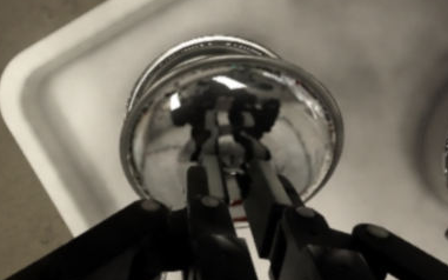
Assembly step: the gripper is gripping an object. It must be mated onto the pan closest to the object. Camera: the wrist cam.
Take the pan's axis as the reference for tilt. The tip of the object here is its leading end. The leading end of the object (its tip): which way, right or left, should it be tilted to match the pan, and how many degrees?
Right, 3°
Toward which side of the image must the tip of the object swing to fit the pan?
Right
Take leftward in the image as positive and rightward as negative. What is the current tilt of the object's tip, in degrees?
3°
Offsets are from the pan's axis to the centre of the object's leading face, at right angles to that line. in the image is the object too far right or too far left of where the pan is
too far right
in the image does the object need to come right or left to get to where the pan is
left
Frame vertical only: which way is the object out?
Toward the bottom
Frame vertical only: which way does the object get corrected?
Toward the top
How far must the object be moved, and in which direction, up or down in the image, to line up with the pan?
3.3 mm up
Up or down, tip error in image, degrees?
Up 24°
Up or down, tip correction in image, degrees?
Down 24°
